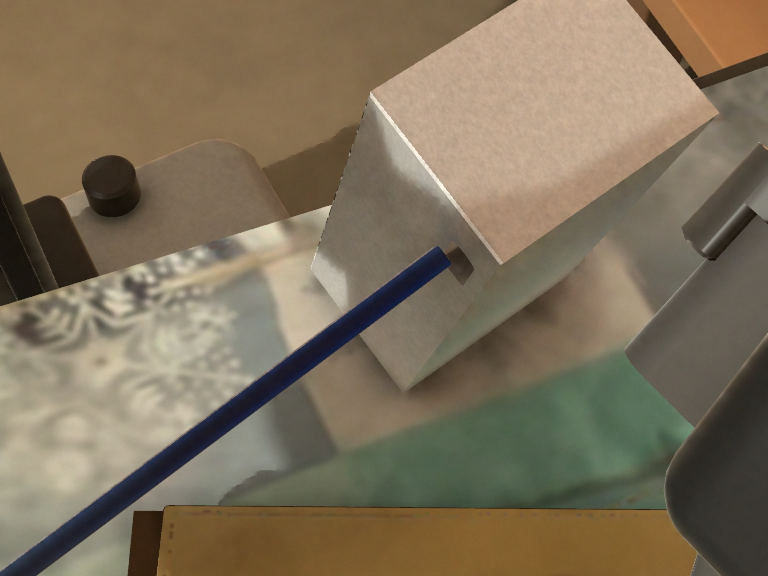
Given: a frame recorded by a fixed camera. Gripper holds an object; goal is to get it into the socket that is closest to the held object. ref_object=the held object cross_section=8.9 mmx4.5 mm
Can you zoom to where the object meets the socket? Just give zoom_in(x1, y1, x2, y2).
zoom_in(250, 130, 480, 360)
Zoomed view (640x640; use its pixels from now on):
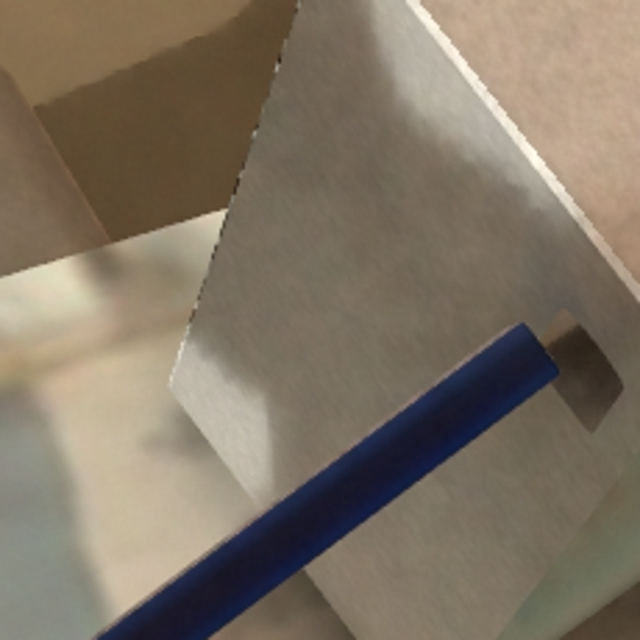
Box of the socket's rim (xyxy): [530, 302, 628, 436]
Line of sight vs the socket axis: 69°
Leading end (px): [535, 349]
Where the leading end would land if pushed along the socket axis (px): [569, 325]
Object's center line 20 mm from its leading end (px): [301, 524]
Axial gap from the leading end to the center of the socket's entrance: 3.1 mm
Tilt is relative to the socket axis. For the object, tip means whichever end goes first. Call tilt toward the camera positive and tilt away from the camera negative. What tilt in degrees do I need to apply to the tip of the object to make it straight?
-13°
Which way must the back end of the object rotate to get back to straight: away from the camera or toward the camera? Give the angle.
Toward the camera, 13°
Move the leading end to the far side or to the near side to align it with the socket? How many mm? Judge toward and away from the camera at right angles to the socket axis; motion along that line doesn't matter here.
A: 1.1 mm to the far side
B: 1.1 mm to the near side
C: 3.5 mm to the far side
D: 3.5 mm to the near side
C
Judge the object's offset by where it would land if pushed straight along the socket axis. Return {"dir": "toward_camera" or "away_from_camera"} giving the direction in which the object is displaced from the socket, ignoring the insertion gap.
{"dir": "toward_camera"}
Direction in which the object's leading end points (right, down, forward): [0.80, -0.60, 0.09]
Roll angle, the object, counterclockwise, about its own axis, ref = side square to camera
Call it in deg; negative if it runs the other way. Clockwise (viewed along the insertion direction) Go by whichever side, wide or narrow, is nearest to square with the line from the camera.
-3
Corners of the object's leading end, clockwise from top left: [506, 326], [524, 319], [564, 373], [545, 378]
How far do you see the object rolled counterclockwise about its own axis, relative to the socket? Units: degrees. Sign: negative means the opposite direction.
-11
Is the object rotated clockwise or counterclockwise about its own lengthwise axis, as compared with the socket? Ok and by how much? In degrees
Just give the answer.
11° clockwise
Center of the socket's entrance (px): [578, 370]
